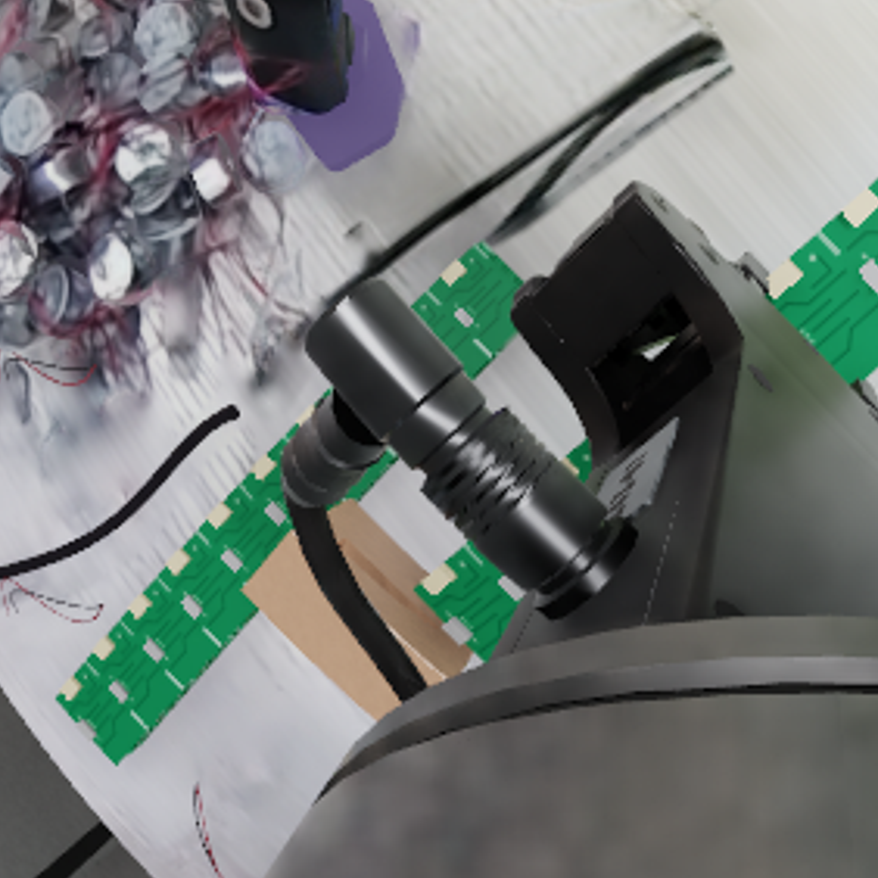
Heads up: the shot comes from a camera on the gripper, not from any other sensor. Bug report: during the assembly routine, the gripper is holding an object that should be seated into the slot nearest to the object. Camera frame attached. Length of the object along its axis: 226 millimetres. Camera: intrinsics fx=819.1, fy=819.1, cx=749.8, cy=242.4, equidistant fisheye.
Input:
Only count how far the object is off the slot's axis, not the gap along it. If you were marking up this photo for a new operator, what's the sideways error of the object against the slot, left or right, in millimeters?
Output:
Right, 20 mm
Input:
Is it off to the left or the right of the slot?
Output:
right
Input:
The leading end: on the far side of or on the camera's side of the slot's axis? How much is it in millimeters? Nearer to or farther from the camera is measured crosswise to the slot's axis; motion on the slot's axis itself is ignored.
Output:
0 mm
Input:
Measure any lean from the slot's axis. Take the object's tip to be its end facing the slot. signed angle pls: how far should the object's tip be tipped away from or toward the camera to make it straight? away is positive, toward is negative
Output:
-13°
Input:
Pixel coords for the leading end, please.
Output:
(453, 634)
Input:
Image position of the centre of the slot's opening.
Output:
(388, 587)
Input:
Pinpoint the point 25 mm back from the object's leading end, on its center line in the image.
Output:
(514, 584)
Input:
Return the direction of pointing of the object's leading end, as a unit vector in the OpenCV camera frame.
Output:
[-0.74, 0.67, 0.08]
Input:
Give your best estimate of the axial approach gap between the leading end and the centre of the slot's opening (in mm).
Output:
3
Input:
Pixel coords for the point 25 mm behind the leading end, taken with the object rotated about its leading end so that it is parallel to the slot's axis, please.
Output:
(514, 571)
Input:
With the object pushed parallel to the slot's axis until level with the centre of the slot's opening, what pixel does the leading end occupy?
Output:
(446, 641)
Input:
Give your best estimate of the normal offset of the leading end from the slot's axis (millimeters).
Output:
20
